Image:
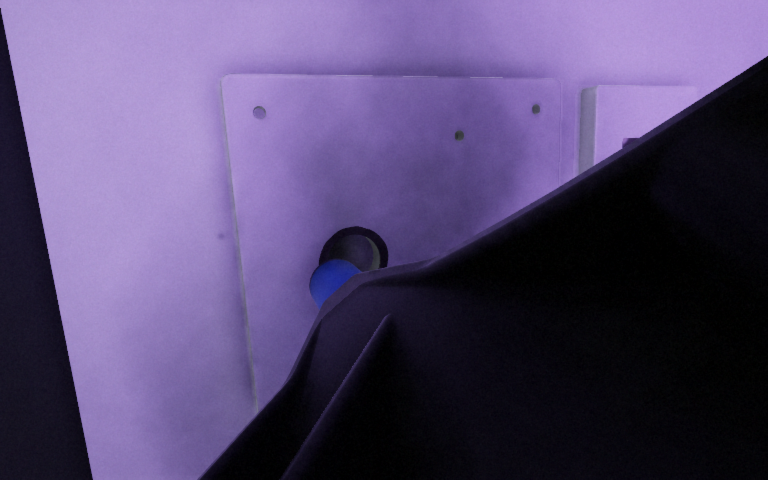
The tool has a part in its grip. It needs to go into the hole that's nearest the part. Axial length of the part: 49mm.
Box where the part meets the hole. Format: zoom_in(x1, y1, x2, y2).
zoom_in(250, 190, 410, 350)
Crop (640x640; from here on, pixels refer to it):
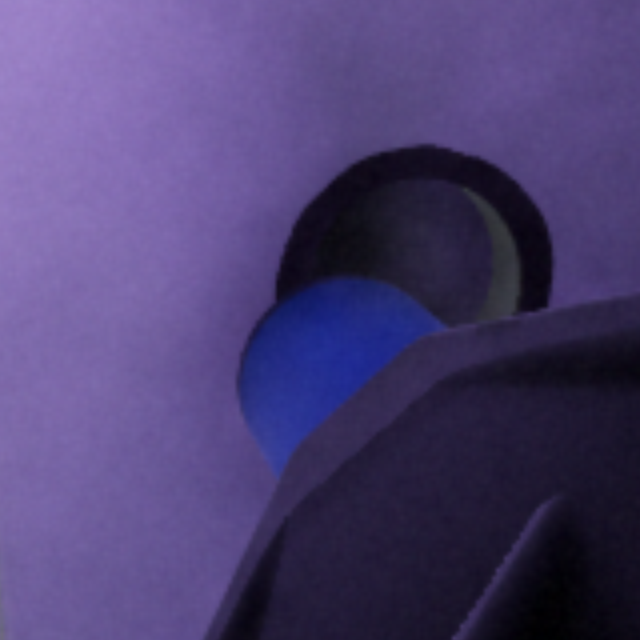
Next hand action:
Move the part 6 mm right and 6 mm toward the top of the picture. Then push it straight in.
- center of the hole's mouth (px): [417, 288]
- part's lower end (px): [341, 376]
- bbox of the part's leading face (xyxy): [236, 273, 442, 477]
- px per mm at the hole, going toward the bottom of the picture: 12.7
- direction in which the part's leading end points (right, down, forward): [-0.32, -0.16, 0.93]
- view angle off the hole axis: 19°
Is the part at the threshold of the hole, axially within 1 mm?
yes
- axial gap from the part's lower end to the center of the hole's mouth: 0 mm
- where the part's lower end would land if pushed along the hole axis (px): [341, 375]
